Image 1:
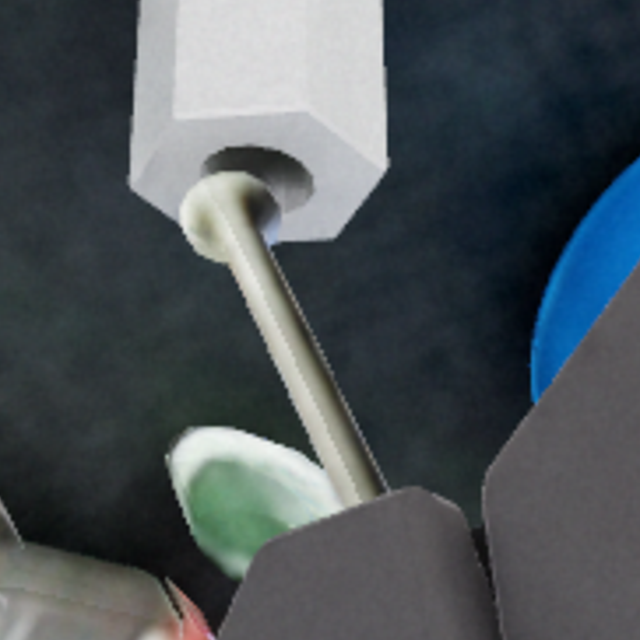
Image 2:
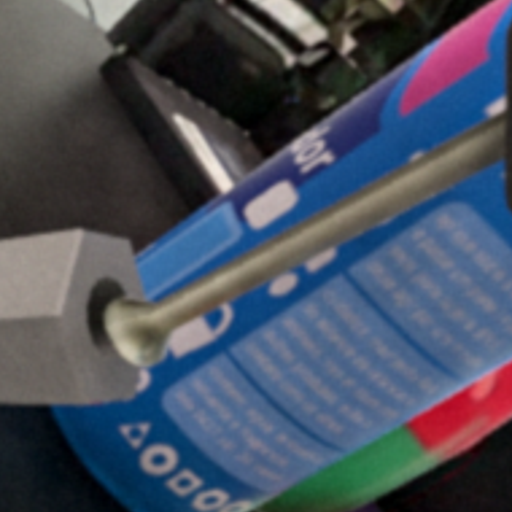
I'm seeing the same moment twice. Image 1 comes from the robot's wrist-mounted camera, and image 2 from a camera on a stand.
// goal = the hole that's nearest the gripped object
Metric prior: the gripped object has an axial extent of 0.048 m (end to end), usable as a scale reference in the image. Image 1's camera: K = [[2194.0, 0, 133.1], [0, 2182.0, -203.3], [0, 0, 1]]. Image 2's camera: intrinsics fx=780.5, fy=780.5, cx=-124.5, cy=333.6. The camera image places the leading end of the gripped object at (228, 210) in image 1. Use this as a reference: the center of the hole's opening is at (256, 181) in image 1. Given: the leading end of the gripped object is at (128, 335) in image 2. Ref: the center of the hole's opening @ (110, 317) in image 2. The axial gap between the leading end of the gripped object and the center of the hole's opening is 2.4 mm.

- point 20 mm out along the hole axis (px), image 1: (253, 427)
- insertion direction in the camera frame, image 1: [0.05, -0.71, 0.70]
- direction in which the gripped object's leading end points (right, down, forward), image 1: [-0.23, -0.45, 0.86]
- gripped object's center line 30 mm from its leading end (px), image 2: (478, 151)
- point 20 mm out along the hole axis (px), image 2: (337, 304)
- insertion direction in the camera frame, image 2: [-0.72, 0.04, 0.69]
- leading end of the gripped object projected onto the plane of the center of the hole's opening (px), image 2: (106, 336)
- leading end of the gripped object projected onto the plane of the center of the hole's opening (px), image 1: (228, 183)

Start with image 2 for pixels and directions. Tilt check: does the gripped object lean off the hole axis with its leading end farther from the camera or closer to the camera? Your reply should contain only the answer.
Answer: farther

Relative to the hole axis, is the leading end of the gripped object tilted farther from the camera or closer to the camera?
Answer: farther

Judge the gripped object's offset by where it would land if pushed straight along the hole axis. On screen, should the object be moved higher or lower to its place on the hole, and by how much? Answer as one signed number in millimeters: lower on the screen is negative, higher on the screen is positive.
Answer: +2 mm

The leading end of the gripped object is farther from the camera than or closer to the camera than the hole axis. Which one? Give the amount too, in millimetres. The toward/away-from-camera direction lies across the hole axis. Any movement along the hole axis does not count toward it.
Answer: closer, 1 mm

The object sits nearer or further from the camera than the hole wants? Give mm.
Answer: Nearer, 1 mm.

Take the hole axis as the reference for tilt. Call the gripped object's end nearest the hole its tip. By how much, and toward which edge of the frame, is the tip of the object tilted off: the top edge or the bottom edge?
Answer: 24° toward the bottom edge

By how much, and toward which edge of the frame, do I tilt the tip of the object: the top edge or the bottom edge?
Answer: 24° toward the top edge
